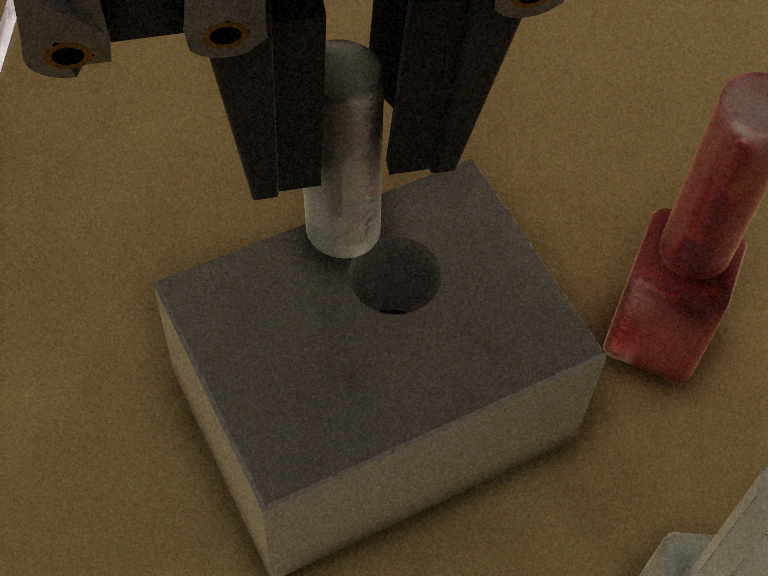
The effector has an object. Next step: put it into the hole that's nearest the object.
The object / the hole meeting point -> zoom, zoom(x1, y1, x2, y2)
zoom(120, 0, 520, 400)
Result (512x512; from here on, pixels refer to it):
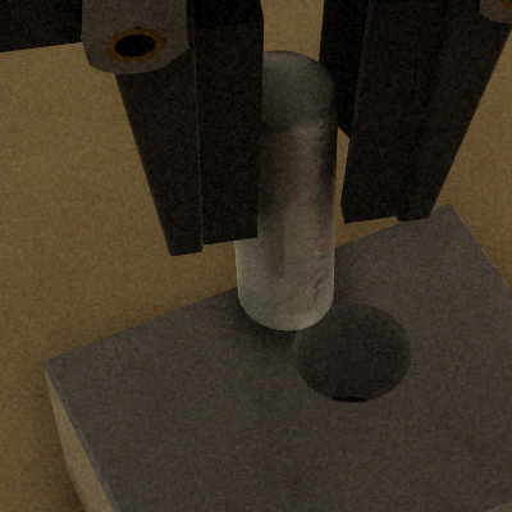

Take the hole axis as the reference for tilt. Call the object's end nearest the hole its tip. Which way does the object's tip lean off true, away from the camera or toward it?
Toward

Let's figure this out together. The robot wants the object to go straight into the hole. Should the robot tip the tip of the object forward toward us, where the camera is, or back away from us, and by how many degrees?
Back away from us, 2 degrees.

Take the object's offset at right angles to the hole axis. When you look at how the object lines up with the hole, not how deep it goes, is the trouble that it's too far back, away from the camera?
Yes

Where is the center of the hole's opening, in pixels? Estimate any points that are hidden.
(352, 351)

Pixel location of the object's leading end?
(285, 297)

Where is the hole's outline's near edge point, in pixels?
(350, 402)

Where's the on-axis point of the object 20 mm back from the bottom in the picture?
(286, 216)

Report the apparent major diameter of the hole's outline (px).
119

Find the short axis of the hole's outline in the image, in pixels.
98

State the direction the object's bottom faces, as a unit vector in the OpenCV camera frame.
[-0.03, 0.55, 0.83]

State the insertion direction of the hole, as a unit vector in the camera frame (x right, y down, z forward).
[-0.03, 0.53, 0.85]

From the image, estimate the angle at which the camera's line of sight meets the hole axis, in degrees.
33

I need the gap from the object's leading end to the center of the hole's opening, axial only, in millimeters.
3

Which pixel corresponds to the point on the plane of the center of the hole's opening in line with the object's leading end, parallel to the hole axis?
(285, 308)

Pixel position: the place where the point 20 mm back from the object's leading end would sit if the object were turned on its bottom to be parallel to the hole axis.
(286, 219)
